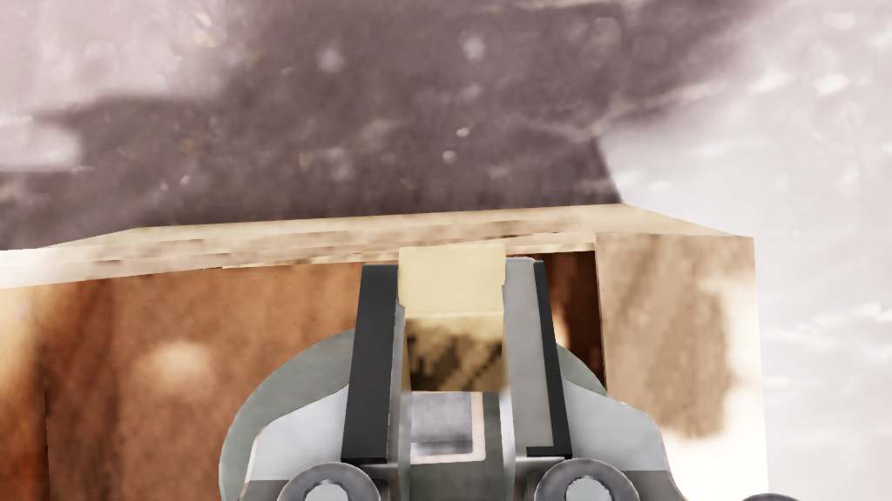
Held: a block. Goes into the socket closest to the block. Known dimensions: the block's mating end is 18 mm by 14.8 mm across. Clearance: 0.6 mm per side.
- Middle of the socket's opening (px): [418, 423]
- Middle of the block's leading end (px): [455, 356]
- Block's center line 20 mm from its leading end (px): [458, 275]
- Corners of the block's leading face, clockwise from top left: [404, 321], [505, 323], [510, 393], [400, 392]
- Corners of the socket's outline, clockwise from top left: [369, 397], [470, 391], [473, 453], [360, 459]
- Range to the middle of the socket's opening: 13.8 cm
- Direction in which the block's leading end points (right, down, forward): [-0.01, 0.71, 0.71]
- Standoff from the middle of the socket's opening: 14.2 mm
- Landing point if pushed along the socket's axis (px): [461, 419]
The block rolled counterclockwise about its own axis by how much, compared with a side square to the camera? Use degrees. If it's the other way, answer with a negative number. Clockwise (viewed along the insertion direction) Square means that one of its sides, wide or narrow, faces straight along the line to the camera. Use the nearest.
2
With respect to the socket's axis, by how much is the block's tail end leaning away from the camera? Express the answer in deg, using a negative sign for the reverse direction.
-16
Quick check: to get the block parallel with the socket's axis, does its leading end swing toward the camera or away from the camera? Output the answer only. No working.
Toward
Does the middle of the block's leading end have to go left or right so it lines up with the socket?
Left
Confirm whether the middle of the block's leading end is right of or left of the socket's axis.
Right
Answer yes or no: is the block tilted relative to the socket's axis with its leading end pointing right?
No
